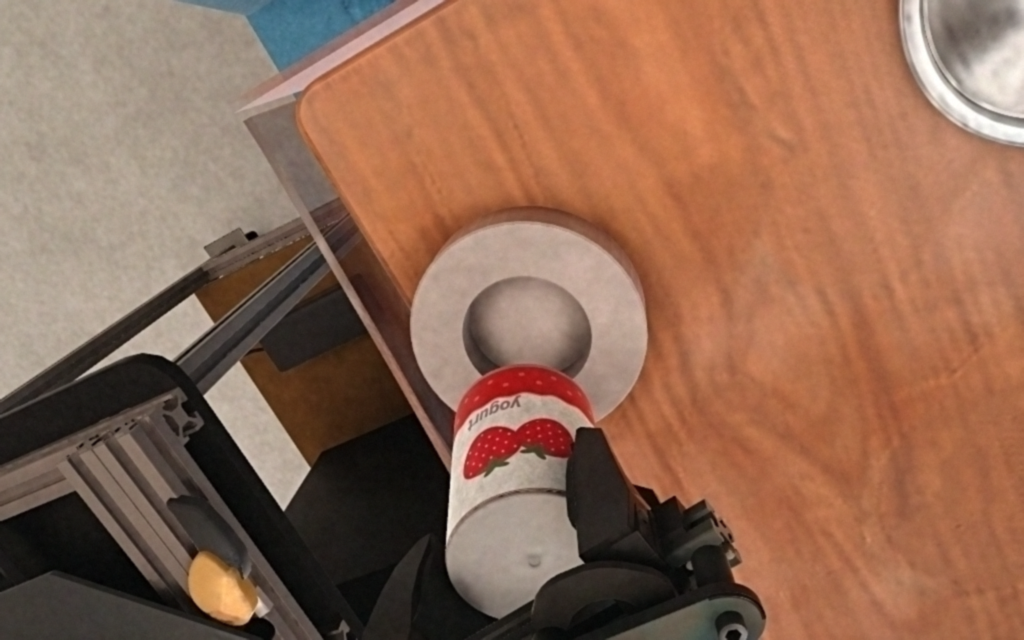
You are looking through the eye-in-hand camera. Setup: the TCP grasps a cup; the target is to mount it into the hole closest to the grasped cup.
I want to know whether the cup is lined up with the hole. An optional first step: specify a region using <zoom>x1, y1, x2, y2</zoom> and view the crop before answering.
<zoom>420, 220, 840, 640</zoom>
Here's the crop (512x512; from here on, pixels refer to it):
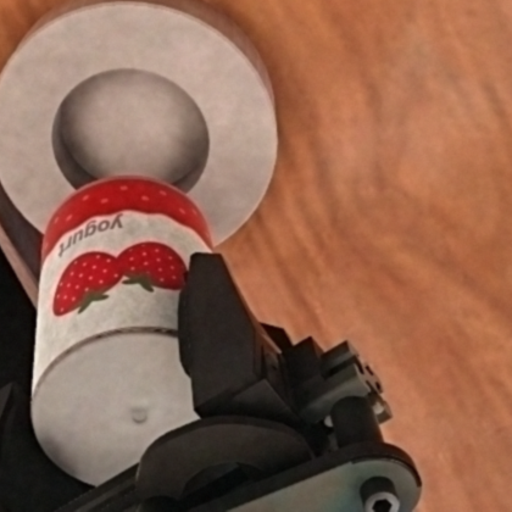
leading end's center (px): (126, 245)
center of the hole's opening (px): (129, 142)
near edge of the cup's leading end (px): (144, 175)
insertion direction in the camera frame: [0.13, -0.40, 0.91]
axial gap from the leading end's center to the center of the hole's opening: 31.2 mm
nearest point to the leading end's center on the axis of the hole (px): (116, 194)

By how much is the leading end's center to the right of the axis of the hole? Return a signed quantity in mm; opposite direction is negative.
+5.6

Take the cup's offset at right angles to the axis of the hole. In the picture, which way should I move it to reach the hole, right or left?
left

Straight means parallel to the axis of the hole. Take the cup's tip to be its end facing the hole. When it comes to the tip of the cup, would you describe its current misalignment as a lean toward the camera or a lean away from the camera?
Toward

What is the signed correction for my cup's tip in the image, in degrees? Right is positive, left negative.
10°

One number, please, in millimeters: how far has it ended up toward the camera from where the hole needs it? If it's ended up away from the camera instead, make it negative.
-14.1 mm
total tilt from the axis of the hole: 10°
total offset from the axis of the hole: 15.1 mm
